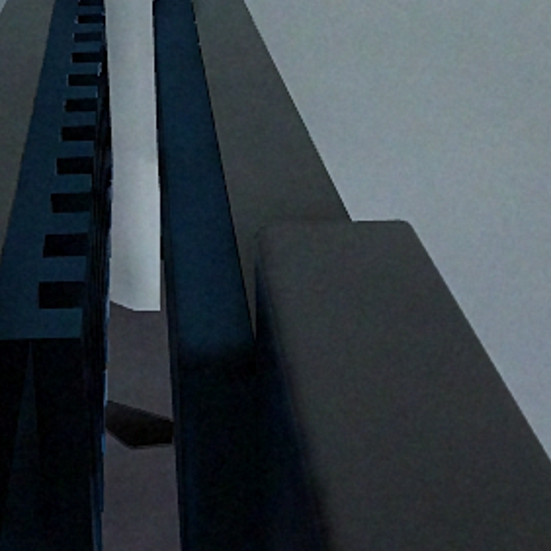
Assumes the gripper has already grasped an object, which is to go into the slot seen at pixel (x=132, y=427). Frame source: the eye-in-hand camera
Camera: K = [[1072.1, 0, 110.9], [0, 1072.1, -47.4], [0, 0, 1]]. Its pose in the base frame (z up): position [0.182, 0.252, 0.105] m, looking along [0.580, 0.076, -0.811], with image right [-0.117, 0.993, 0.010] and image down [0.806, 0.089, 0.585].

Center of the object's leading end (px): (133, 304)
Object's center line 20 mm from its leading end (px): (124, 125)
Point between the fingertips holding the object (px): (127, 75)
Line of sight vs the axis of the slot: 30°
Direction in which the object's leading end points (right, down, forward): [0.05, 0.90, 0.43]
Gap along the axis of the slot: 7.7 mm
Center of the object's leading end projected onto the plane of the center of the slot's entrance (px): (131, 353)

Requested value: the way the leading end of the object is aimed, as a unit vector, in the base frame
[0.97, 0.16, 0.18]

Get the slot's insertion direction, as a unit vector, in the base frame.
[1.00, 0.10, 0.00]

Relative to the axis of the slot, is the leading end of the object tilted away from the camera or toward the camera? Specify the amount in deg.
10° toward

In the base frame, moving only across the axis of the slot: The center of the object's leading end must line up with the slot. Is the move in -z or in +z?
+z

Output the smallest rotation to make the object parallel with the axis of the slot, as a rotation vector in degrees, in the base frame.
[-1, 11, -4]

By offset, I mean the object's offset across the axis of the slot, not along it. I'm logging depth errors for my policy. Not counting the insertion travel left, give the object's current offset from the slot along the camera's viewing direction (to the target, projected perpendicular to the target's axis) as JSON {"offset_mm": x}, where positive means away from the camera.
{"offset_mm": 7.6}
